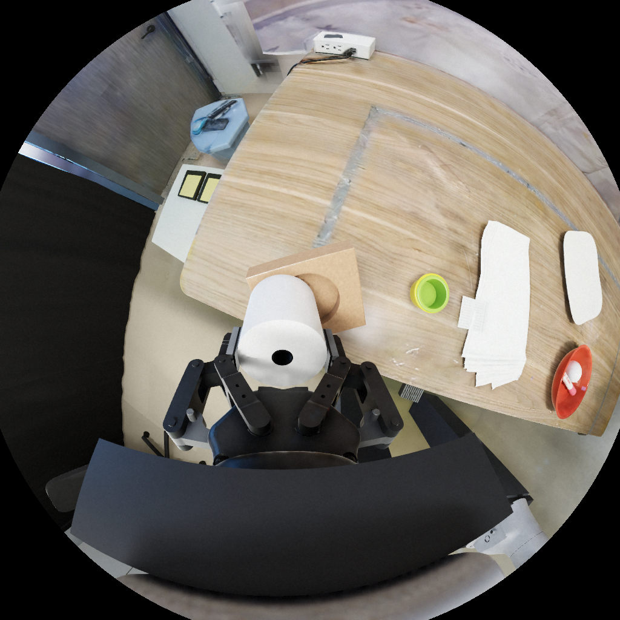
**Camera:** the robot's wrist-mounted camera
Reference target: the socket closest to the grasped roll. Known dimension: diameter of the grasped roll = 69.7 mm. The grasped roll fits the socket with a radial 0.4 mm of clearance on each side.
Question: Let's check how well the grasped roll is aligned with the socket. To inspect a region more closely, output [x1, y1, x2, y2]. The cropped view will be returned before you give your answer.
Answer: [180, 250, 400, 470]
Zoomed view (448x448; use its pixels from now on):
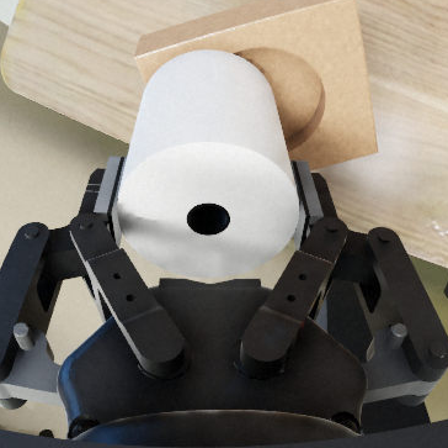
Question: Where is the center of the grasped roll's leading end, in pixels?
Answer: (208, 112)
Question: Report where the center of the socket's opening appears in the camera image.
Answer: (260, 107)
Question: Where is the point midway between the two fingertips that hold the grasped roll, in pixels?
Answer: (208, 175)
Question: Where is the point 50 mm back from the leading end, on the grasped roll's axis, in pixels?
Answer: (208, 170)
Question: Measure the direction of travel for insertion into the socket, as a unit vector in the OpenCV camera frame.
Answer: [-0.10, -0.57, 0.82]
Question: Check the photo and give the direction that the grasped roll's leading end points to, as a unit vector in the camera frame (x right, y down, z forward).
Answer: [-0.10, -0.52, 0.85]
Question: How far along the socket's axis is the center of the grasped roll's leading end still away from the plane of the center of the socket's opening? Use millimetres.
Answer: 4.9 mm
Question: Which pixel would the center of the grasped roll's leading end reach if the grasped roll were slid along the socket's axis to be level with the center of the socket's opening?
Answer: (208, 106)
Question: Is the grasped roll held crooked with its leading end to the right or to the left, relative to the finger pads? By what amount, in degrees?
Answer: 0 deg
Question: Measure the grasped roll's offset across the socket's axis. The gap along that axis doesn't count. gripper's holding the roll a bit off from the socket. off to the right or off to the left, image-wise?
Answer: to the left
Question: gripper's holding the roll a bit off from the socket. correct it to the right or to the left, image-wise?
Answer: to the right
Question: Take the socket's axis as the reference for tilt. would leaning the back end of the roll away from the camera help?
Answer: yes
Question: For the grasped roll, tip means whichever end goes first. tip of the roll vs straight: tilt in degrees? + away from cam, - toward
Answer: +3°
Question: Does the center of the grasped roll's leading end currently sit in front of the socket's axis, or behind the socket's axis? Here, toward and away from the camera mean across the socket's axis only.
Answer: In front
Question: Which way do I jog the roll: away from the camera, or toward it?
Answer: away
